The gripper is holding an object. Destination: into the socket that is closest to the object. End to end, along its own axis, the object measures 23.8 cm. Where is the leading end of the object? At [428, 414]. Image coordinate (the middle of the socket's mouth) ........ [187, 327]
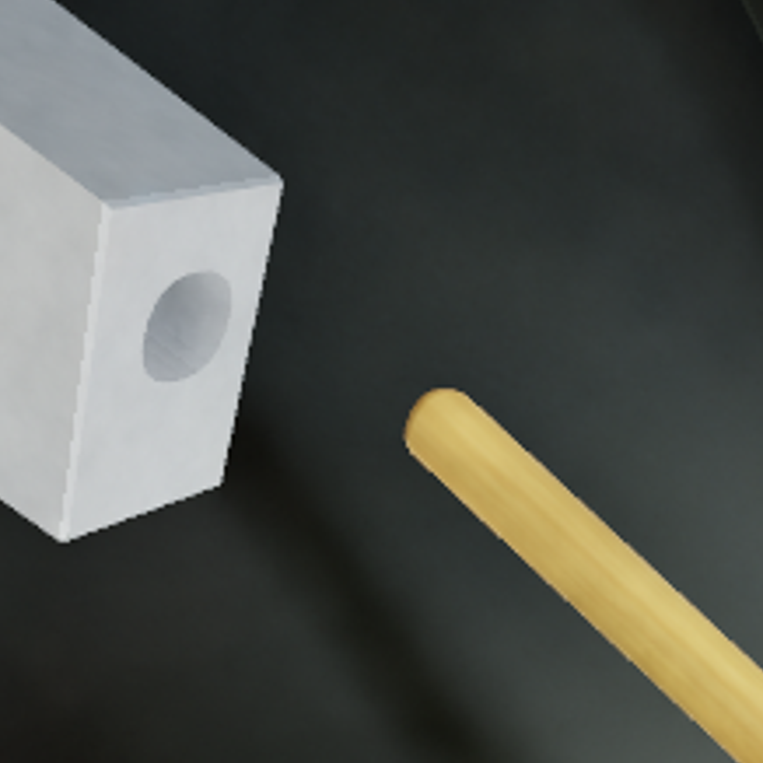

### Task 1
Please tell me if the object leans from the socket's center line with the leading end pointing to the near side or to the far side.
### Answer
far side

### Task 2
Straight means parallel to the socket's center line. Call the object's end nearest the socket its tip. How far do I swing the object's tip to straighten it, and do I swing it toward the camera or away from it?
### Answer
8°, toward the camera

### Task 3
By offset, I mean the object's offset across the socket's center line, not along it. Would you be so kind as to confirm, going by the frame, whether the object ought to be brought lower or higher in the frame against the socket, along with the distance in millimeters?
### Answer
Lower, 7 mm

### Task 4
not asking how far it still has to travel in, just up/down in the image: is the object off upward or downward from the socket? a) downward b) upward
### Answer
b
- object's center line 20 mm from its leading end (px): [593, 569]
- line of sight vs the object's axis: 60 deg
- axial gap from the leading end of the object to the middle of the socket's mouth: 20 mm
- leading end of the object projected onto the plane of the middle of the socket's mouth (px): [232, 265]
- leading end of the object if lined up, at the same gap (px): [385, 475]
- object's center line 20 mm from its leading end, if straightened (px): [616, 557]
